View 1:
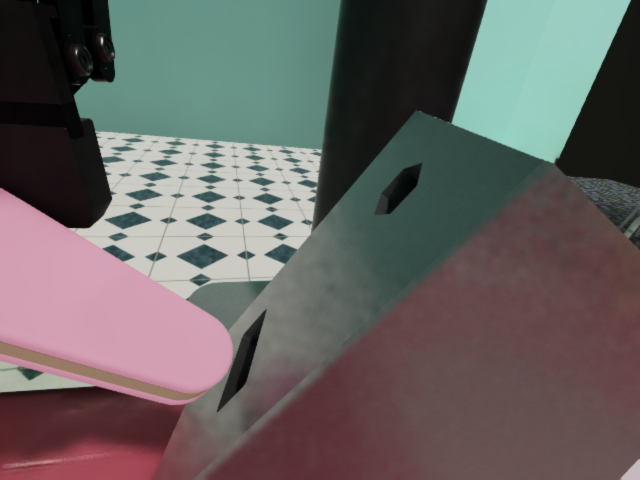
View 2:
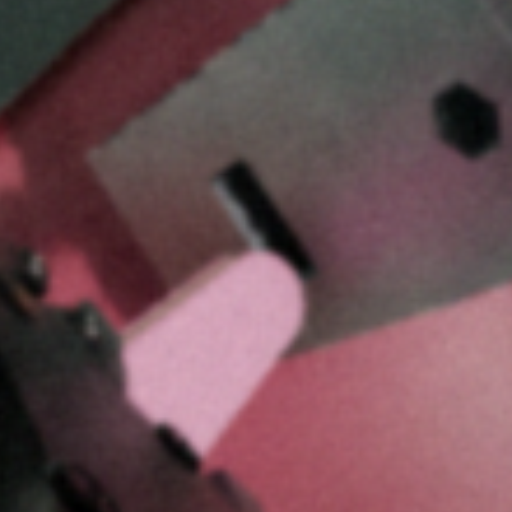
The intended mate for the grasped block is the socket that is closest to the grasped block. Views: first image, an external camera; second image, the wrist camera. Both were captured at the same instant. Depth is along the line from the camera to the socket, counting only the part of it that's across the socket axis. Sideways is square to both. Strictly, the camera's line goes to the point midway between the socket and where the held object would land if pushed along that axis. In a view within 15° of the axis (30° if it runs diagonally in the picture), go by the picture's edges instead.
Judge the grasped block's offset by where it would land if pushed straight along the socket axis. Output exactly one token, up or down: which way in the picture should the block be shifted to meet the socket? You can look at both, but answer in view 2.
up

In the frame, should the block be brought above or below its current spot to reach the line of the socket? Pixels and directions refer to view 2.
Above

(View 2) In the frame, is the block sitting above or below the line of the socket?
Below

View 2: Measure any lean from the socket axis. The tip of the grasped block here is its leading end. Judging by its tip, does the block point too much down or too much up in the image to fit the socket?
up

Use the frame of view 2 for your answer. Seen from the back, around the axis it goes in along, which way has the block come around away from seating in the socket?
Clockwise

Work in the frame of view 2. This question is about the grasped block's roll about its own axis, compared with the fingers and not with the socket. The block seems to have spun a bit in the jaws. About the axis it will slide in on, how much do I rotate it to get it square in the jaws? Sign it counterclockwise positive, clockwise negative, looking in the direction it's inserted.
9.5°

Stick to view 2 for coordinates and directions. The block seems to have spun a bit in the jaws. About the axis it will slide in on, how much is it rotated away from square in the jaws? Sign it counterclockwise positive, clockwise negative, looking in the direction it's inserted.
-9.5°

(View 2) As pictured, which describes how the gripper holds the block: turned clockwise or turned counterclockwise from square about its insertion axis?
It's held turned clockwise from square.
